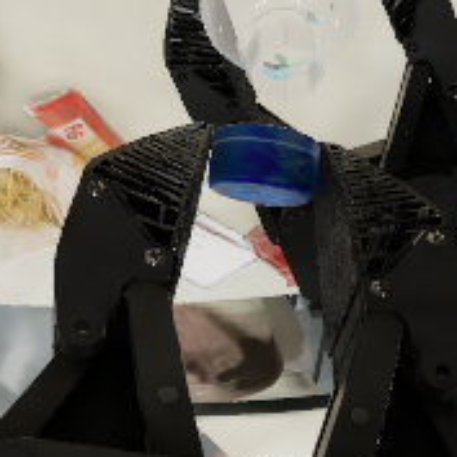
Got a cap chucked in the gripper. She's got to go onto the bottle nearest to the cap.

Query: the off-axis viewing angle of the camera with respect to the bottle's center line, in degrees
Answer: 43
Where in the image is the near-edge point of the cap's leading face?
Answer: [260, 123]
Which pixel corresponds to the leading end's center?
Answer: [266, 140]
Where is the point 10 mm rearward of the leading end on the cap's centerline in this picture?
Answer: [262, 173]
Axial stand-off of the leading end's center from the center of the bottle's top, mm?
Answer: 29 mm
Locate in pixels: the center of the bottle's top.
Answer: [285, 73]
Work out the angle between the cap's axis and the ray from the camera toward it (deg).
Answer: 73
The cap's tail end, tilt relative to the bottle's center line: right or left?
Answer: Left
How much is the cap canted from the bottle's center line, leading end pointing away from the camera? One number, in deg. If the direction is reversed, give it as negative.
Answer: -25
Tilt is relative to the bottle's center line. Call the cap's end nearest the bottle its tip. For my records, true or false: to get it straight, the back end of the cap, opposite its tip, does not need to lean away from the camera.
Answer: True
